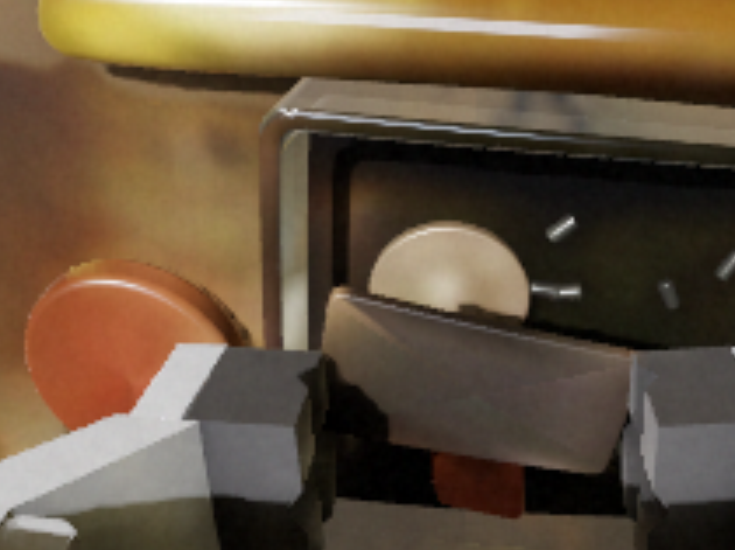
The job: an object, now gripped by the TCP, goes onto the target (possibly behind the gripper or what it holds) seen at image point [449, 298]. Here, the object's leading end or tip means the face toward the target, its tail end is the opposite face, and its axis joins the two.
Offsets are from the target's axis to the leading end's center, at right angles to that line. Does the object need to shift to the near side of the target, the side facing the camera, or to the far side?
far
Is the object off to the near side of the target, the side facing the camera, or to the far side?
near
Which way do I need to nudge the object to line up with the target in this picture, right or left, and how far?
Left, 3.5 mm
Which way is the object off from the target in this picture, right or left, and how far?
Right, 3.5 mm
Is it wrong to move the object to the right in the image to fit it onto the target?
Yes
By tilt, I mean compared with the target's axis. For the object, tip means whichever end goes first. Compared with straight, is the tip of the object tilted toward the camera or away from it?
The tip is tilted 3° away from the camera.
